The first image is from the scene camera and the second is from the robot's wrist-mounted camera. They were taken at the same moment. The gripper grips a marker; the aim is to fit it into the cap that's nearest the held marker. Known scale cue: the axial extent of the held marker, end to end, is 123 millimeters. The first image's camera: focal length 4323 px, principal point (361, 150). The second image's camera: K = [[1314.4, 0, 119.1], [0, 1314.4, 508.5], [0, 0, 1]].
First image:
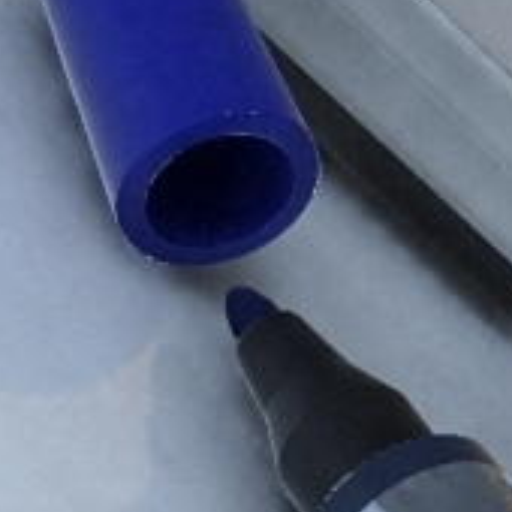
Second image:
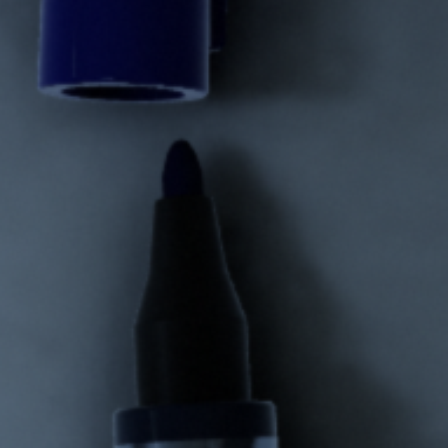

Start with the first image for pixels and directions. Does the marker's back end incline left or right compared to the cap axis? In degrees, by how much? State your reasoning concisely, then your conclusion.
Leading end at (233, 291)
20 mm back along its center line: (340, 436)
If it were straight, that would be at (300, 455)
The difference has a component of 43.8 px right
At about 11.78 px/mm, that's 43.8 / 11.78 = 3.7 mm
Its back end leans asin(3.7 / 20) = 11° that way, so its leading end points left
=> right, 11°
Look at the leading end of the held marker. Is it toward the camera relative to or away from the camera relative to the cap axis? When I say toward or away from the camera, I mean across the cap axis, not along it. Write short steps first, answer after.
The first image: leading end at (233, 291), cap at (219, 191)
The second image: leading end at (180, 139), cap at (122, 93)
Let g be the gap along the axis, d the offset away from the first image's camera, and s the offset to the right in the first image
s ≈ -2.3 mm
In the first image it looks 8.5 mm out along the axis: 0.74 g + 0.68 d = 8.5
In the second image it looks 6.6 mm across the axis (right is positive): 0.93 d + 0.36 s = 6.6
Solving: g = 4.1 mm, d = 8.0 mm
=> away
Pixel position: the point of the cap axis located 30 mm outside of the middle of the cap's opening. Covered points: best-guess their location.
(322, 438)
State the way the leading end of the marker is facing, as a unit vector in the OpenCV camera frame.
[-0.48, -0.60, 0.65]
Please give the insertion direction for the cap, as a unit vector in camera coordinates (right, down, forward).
[-0.31, -0.67, 0.67]
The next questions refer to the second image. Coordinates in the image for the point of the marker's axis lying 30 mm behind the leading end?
(193, 404)
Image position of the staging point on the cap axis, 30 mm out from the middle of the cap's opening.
(115, 369)
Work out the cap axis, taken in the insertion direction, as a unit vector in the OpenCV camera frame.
[0.03, -0.98, -0.19]
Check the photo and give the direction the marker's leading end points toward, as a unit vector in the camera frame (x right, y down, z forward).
[-0.05, -1.00, -0.02]
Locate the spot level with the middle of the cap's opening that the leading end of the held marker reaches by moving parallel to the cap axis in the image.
(181, 100)
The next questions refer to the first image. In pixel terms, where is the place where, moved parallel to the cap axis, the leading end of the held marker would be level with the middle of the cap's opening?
(219, 257)
